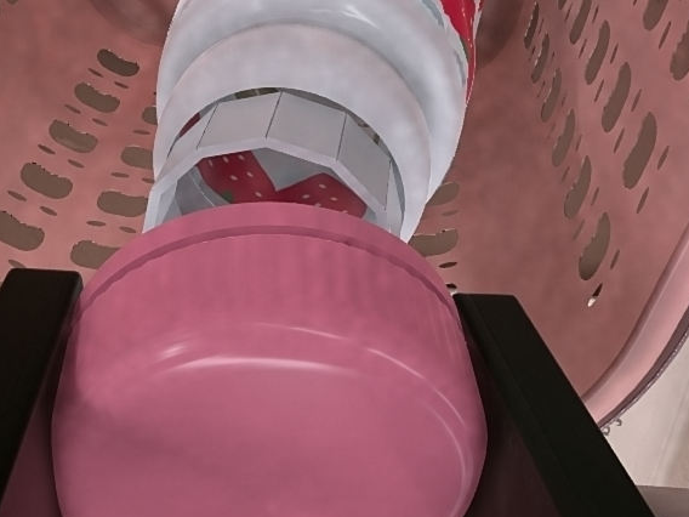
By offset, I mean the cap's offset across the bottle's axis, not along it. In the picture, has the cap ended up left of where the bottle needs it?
No

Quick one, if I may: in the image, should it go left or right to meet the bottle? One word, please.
left

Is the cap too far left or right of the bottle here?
right

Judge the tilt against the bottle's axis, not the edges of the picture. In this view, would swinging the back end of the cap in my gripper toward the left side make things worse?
No

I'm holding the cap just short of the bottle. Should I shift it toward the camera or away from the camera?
I should shift it away from the camera.

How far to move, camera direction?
6.8 mm away from the camera.

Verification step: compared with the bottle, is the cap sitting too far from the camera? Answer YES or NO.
NO
